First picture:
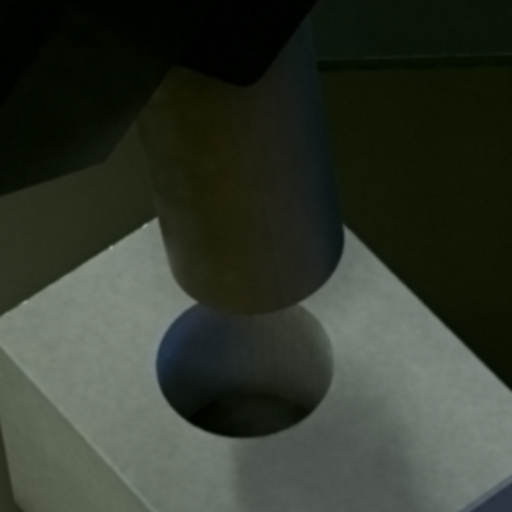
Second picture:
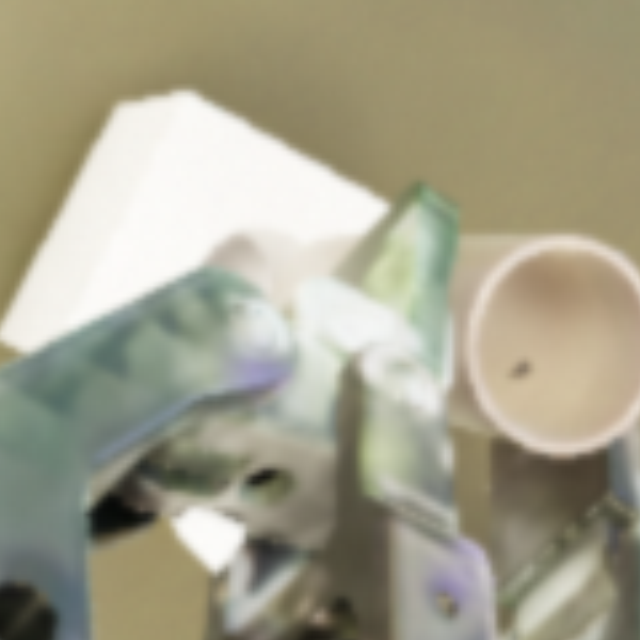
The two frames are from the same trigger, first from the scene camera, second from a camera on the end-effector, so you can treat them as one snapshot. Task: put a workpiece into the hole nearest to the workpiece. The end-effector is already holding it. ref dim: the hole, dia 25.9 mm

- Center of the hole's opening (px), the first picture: (245, 363)
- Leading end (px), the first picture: (256, 246)
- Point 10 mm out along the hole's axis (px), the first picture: (242, 323)
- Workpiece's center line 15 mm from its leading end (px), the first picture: (241, 174)
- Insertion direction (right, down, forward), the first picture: [0.00, 0.53, 0.85]
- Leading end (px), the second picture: (339, 308)
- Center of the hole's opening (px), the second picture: (259, 298)
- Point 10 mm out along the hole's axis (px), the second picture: (279, 301)
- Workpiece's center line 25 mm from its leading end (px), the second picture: (387, 316)
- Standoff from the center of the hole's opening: 30.4 mm
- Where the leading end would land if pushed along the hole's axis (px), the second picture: (274, 298)
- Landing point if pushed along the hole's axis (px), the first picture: (262, 371)

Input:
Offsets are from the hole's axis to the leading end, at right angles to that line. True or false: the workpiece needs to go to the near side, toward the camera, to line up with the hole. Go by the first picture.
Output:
False

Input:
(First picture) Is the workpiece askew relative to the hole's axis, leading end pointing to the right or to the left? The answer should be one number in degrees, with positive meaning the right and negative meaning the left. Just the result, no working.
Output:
5

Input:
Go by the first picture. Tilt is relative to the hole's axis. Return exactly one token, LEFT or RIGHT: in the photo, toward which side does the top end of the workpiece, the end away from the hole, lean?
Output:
LEFT

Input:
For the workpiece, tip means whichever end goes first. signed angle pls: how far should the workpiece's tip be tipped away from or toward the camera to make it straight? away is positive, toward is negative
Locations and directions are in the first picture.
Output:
+4°

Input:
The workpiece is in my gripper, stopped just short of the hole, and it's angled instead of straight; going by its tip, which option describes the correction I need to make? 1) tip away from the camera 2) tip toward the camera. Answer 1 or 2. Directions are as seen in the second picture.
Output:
2

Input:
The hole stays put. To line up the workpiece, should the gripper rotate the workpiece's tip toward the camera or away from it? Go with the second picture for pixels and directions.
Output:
Rotate the tip 7° toward the camera.
